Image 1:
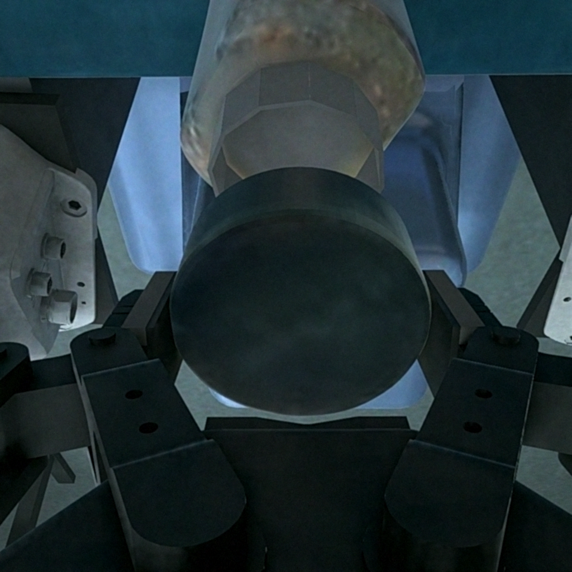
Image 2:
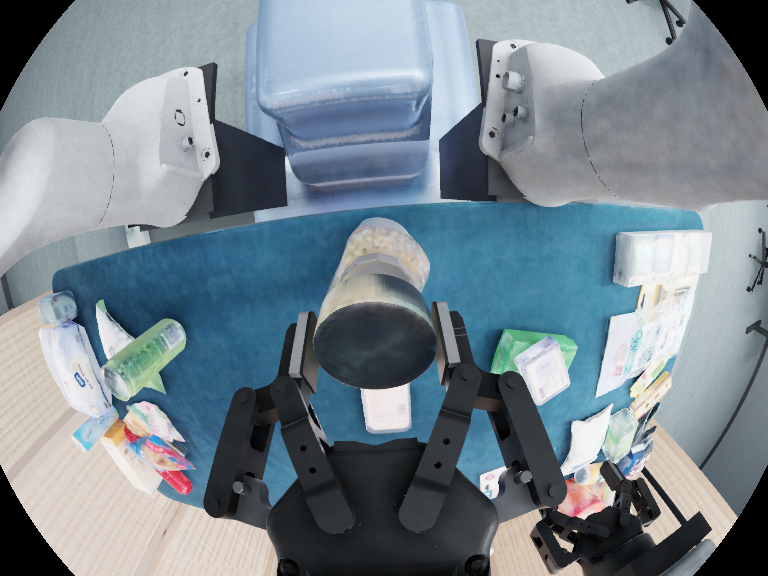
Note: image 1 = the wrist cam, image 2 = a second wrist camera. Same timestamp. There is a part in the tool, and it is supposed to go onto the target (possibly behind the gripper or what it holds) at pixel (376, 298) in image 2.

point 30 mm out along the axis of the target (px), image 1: (297,248)
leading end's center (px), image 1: (299,272)
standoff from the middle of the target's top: 38 mm
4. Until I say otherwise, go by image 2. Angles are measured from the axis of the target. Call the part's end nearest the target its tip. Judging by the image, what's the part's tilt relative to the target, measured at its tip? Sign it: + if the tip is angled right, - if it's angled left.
-2°
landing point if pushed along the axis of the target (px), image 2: (375,297)
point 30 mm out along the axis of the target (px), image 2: (375,316)
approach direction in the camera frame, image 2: [-0.01, -0.31, 0.95]
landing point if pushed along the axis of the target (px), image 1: (298,180)
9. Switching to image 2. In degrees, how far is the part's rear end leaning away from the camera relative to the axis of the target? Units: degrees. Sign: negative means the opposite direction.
+14
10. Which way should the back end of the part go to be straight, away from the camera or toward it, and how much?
Toward the camera, 14 degrees.
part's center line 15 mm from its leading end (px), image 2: (374,339)
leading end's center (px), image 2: (374,321)
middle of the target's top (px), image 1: (297,178)
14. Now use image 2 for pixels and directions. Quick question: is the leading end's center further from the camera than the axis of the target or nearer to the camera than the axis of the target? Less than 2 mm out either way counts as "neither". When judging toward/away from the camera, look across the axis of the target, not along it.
neither
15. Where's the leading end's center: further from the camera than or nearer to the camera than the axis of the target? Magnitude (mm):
1 mm nearer
